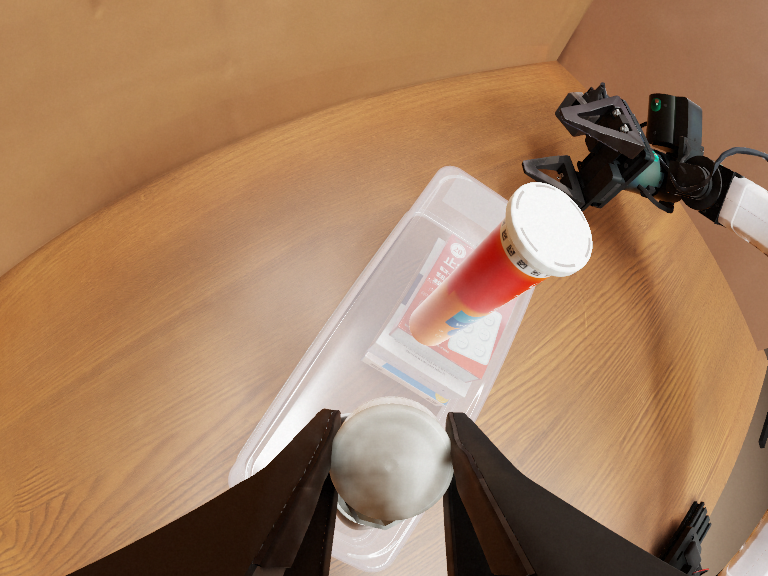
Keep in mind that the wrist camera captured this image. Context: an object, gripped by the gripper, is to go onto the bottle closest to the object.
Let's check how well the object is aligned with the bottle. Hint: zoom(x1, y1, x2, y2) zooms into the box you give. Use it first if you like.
zoom(240, 246, 570, 576)
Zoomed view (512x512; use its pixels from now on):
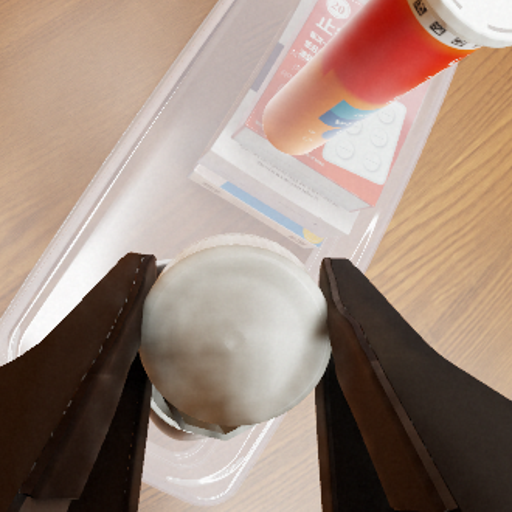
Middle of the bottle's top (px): [221, 384]
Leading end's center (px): [235, 317]
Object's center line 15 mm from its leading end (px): [235, 339]
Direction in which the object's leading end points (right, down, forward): [0.02, 0.21, 0.98]
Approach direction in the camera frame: [-0.21, 0.34, 0.92]
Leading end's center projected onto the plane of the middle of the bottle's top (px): [219, 311]
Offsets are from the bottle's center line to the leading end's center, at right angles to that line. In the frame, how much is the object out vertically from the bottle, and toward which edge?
15 mm, toward the top edge
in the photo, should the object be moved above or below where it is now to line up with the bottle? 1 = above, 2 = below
2
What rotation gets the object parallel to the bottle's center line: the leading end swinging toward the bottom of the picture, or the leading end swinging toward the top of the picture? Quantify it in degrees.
Down, 8 degrees
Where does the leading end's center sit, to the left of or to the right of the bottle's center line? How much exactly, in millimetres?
0 mm
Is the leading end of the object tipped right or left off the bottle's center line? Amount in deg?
Right, 13 degrees
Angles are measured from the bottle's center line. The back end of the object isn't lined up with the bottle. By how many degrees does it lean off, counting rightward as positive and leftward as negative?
-13°
